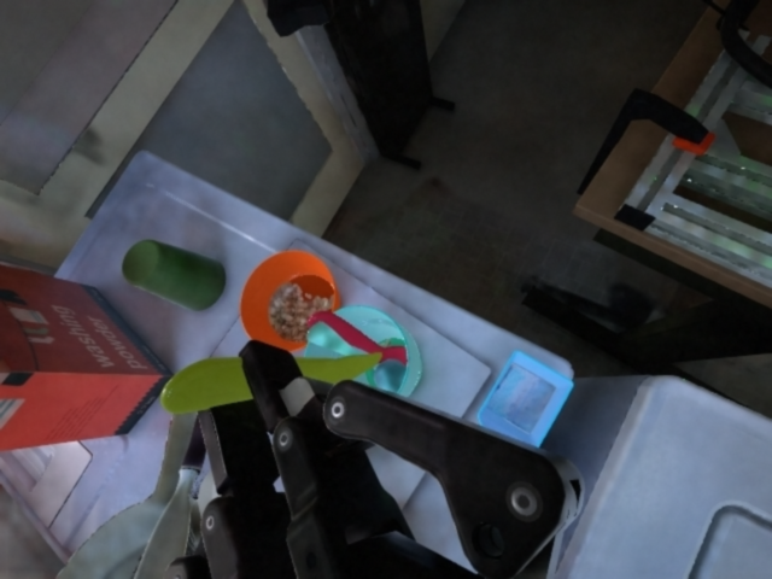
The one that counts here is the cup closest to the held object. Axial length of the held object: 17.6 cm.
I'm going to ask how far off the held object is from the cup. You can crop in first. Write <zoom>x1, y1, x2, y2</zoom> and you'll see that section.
<zoom>300, 220, 570, 490</zoom>
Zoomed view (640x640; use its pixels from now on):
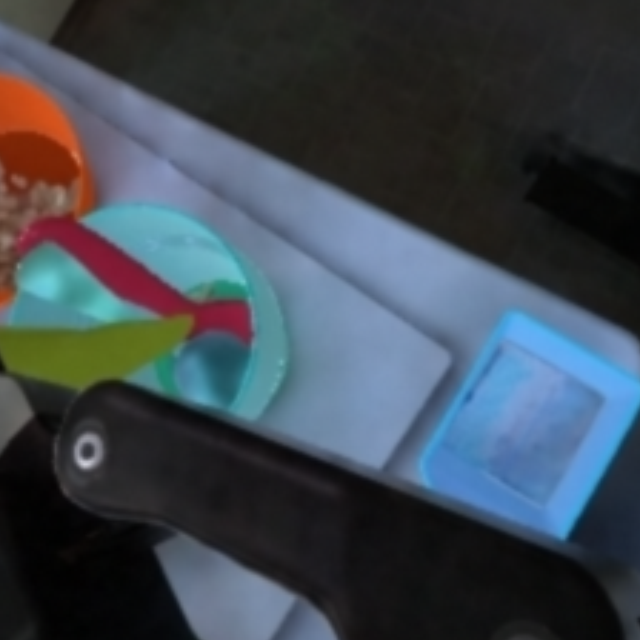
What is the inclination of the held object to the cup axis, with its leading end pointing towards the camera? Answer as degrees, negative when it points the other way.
4
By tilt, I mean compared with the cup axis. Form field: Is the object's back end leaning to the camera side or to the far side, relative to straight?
The back end leans 4° to the far side.
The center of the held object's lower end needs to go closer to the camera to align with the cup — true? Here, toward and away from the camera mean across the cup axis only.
no
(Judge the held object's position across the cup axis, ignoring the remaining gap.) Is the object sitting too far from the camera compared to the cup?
No
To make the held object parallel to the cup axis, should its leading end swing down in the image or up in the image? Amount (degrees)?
6 deg down
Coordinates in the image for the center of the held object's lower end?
x=185, y=336
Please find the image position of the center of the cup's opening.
x=128, y=332
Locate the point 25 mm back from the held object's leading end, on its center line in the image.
x=155, y=339
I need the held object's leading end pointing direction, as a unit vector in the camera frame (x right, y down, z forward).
[0.33, 0.15, 0.93]
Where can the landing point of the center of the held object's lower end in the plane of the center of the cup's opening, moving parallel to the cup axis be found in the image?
x=191, y=337
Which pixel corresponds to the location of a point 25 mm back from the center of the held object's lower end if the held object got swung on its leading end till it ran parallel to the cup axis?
x=163, y=330
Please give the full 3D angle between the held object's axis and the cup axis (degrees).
7
